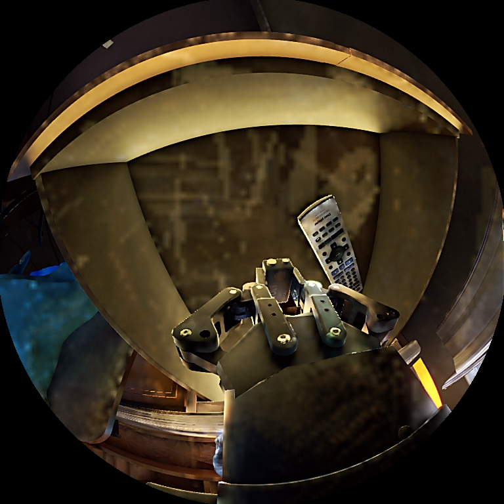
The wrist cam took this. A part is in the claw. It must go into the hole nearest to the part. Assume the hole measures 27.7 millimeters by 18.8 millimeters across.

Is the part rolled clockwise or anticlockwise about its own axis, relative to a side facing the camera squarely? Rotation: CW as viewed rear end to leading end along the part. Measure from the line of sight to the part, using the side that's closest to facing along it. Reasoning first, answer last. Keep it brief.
Across its leading end, its midline runs from (262,299) to (285,296)
Square to the camera, that would run from (261,296) to (286,299)
So it's rolled about 19° anticlockwise
Answer: anticlockwise
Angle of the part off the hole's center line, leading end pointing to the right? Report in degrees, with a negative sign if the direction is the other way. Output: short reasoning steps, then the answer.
Leading end at (274,298)
30 mm back along its center line: (276,276)
If it were straight, that would be at (277,275)
The difference has a component of 0.2 px to the left
At about 1.04 px/mm, that's 0.2 / 1.04 = 0.2 mm
Its rear end leans asin(0.2 / 30) = 0° that way
Answer: 0
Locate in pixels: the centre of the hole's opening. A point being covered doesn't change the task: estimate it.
(288,313)
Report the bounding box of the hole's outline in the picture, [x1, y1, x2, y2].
[274, 306, 302, 321]
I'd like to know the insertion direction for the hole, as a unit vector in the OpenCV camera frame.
[-0.03, 0.88, 0.48]
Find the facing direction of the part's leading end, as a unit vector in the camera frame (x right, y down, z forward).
[-0.01, 0.85, 0.52]
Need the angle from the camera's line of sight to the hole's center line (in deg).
43
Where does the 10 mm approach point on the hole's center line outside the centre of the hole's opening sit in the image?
(290,307)
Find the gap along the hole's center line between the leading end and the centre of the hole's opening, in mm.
18.6
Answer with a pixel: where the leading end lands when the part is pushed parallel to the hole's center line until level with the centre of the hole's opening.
(272,310)
